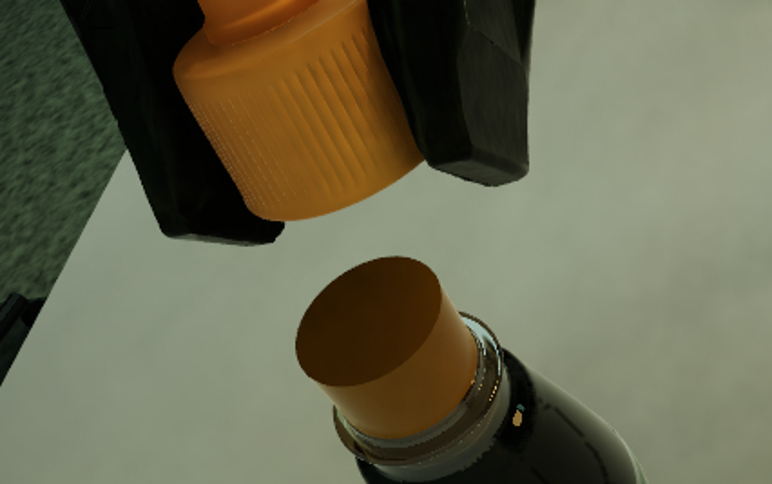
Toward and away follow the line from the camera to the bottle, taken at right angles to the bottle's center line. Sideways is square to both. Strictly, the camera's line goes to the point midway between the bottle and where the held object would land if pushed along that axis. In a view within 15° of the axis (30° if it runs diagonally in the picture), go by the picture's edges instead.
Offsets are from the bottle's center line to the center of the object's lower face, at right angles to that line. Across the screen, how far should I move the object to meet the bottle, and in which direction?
12.2 mm to the left

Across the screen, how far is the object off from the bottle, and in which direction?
12.2 mm to the right

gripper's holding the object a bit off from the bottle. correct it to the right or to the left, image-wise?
to the left

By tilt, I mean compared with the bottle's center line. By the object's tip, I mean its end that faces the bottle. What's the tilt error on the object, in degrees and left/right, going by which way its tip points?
3.9° left

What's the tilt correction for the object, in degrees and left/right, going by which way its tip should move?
3.9° right

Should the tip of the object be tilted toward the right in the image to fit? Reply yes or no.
yes

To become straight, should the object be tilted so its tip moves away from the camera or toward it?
It should be tilted so its tip moves away from the camera.

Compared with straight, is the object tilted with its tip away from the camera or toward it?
It's tilted with its tip toward the camera.

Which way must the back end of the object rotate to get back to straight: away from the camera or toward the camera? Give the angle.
Toward the camera, 9.2°
